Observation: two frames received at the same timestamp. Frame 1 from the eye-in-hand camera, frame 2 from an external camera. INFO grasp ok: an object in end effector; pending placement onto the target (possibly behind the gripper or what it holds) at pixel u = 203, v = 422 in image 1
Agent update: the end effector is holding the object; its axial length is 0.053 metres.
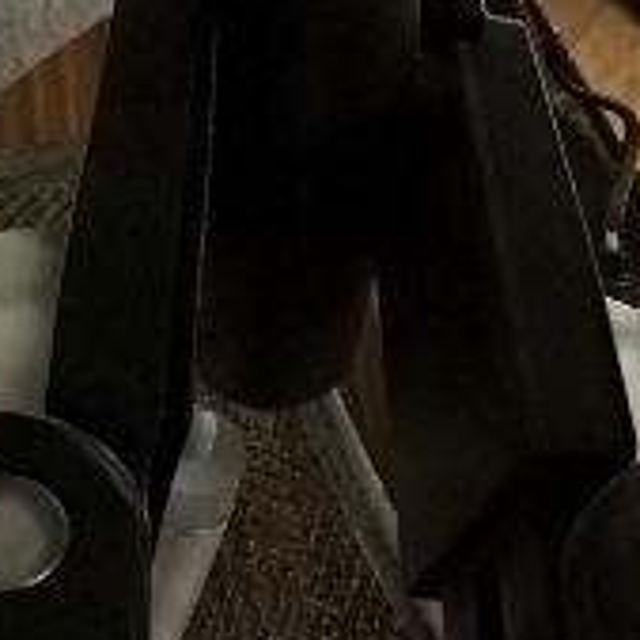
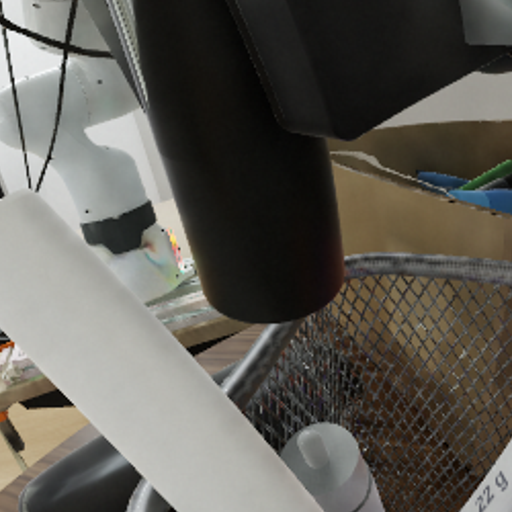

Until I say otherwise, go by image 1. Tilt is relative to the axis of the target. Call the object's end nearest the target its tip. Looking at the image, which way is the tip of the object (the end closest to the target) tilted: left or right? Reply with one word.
right
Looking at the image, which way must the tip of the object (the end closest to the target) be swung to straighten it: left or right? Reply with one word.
left
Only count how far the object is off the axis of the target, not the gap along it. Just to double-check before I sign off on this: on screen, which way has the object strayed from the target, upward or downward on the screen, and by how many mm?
Upward, 2.3 mm
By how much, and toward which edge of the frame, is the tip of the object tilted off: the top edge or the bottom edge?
10° toward the bottom edge
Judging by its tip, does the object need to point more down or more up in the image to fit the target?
up
